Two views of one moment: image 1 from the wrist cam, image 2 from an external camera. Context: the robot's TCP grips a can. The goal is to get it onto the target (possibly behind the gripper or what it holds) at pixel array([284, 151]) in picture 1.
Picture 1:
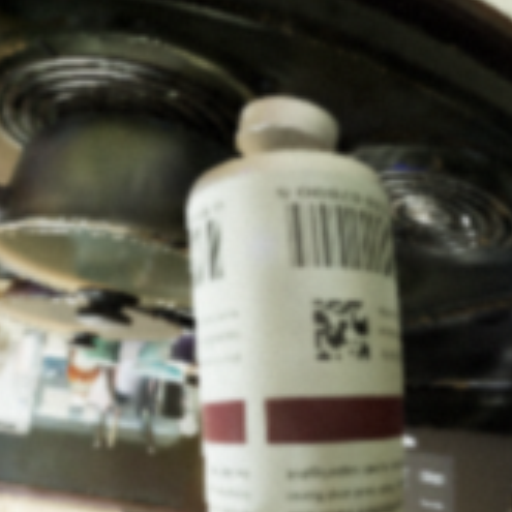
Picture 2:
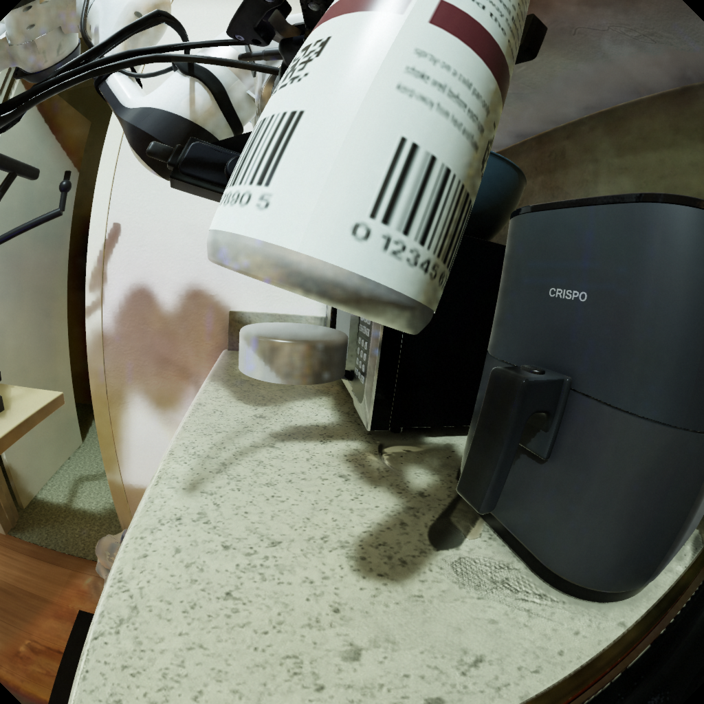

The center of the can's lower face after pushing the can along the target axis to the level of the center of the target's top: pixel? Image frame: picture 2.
(309, 333)
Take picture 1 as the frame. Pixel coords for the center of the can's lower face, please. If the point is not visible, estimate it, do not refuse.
(285, 186)
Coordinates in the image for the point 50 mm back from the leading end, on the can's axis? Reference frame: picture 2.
(388, 112)
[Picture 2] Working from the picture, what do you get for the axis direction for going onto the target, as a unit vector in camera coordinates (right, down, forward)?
[-0.11, 0.97, 0.21]
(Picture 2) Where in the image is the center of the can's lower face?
(312, 296)
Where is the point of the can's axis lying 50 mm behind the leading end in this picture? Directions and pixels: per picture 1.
(300, 364)
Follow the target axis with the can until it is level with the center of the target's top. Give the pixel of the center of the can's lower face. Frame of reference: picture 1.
(290, 160)
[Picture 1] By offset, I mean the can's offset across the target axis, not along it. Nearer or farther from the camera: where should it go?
nearer
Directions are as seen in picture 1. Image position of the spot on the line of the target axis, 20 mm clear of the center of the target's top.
(272, 215)
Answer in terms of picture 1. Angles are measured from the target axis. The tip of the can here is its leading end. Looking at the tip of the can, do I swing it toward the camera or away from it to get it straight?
Away
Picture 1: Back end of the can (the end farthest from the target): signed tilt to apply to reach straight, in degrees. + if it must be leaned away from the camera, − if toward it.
-4°
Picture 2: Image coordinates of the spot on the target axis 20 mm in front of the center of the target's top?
(302, 245)
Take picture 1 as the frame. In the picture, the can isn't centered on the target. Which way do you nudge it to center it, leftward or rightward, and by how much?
Leftward, 2.1 mm
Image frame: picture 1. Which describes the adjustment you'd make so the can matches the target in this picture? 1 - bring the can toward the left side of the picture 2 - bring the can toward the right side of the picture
1
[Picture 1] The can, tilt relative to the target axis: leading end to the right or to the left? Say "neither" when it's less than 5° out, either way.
Left
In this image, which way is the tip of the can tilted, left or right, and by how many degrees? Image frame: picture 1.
Left, 14 degrees
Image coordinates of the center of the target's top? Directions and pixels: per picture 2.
(294, 329)
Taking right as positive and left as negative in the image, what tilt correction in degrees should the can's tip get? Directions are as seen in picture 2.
15°
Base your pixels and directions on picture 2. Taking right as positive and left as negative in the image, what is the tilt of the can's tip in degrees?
-15°
